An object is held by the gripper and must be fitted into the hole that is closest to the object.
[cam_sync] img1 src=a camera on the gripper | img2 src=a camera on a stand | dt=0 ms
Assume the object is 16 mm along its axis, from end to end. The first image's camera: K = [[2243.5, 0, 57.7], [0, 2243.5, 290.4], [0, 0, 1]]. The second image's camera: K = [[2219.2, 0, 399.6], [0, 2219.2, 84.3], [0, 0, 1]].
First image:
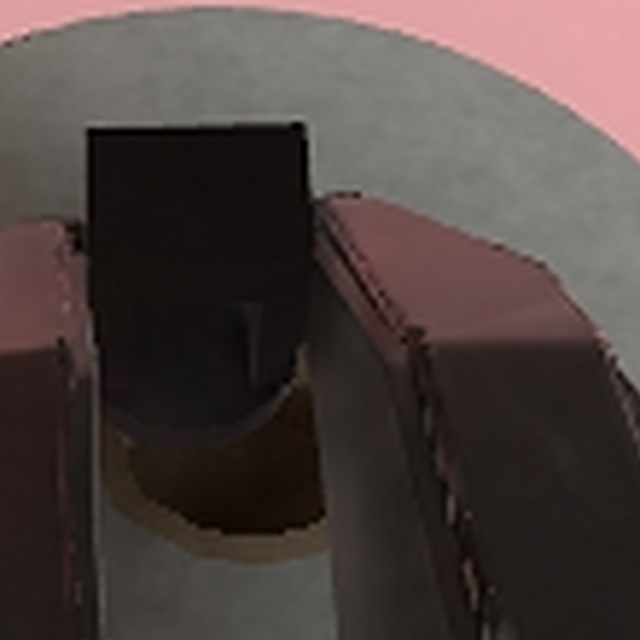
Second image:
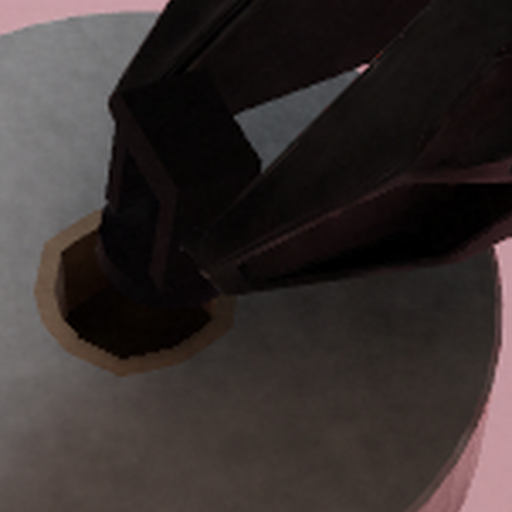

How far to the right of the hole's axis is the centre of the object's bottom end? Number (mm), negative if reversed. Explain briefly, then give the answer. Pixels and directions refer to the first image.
Lower end at (183, 351), hole at (246, 425)
Gap along the axis ≈ 9.0 mm
Pushed straight in, it lands at (173, 442)
Its miss has a component of 69.8 px to the left
Scale that way ≈ 18.49 px/mm
Offset = 69.8 / 18.49 = 3.8 mm
Final answer: -3.8
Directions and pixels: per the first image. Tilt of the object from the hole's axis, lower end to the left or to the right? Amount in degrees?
0 degrees
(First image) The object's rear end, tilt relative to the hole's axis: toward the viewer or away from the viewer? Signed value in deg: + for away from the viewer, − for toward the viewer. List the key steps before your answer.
Lower end at (183, 351)
10 mm back along its center line: (193, 256)
If it were straight, that would be at (196, 235)
The difference has a component of 20.3 px toward the viewer
At about 17.25 px/mm, that's 20.3 / 17.25 = 1.2 mm
Its rear end leans asin(1.2 / 10) = 7° that way, so its lower end points away from the viewer
Final answer: -7
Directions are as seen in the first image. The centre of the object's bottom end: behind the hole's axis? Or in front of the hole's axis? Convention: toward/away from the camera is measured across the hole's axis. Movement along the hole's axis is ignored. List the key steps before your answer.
The first image: lower end at (183, 351), hole at (246, 425)
The second image: lower end at (168, 254), hole at (137, 285)
Let g be the gap along the axis, d the offset away from the first image's camera, and s the offset to the right in the first image
s ≈ -3.8 mm
In the first image it looks 3.2 mm out along the axis: 0.52 g + 0.85 d + 0.03 s = 3.2
In the second image it looks 2.3 mm out along the axis: 0.56 g - 0.2 d + 0.81 s = 2.3
Solving: g = 9.0 mm, d = -1.6 mm
Final answer: in front
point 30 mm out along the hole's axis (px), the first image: (303, 67)
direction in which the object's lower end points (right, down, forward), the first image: [0.01, 0.47, 0.88]
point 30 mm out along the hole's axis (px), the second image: (128, 57)
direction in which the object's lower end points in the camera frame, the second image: [-0.18, 0.65, 0.74]
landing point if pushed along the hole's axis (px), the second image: (169, 316)
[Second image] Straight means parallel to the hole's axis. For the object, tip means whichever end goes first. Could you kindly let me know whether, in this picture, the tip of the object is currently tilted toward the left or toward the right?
The tip is tilted toward the left.
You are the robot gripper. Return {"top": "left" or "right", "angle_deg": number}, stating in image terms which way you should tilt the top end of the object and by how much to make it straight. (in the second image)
{"top": "left", "angle_deg": 7}
